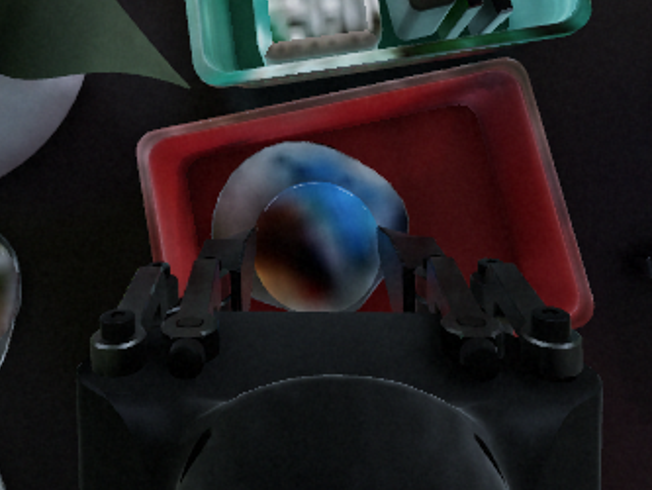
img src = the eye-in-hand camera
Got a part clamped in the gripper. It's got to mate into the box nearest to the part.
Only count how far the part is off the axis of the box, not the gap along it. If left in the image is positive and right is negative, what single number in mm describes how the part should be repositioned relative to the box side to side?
-16.0 mm
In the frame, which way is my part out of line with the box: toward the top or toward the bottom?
bottom
